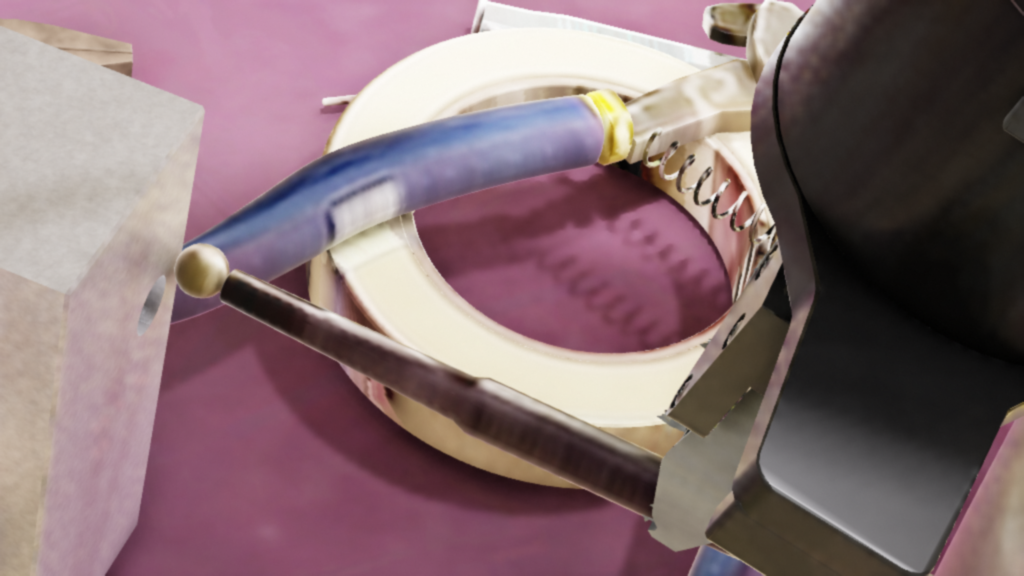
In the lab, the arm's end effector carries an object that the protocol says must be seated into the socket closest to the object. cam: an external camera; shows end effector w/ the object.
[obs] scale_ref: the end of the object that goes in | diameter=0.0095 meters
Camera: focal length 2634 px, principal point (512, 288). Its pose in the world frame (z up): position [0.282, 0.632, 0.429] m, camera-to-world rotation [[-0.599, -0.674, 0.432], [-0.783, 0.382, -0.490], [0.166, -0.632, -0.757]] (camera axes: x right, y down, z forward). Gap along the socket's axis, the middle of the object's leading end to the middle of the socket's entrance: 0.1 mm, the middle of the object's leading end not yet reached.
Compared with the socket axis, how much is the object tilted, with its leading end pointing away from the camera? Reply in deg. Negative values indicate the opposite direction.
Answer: 1

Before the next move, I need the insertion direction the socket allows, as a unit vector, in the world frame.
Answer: [0.85, 0.53, 0.00]

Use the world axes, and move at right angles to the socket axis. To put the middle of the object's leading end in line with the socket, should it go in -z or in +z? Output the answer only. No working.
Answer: -z

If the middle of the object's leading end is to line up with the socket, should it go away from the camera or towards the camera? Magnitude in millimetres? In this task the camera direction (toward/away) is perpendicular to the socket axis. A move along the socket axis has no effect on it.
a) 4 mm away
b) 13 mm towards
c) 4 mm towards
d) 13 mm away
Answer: c

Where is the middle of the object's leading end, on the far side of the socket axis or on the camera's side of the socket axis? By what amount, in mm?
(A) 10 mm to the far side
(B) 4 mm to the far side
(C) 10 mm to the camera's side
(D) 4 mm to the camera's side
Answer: B

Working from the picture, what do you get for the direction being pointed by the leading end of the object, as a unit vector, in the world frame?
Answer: [0.88, 0.48, 0.02]
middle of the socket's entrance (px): (151, 305)
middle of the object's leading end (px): (177, 259)
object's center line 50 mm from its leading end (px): (435, 381)
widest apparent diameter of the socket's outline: 65 px
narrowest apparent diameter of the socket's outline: 15 px
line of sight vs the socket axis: 77 degrees
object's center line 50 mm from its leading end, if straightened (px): (442, 366)
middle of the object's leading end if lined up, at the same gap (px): (152, 305)
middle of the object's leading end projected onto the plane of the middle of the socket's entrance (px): (177, 259)
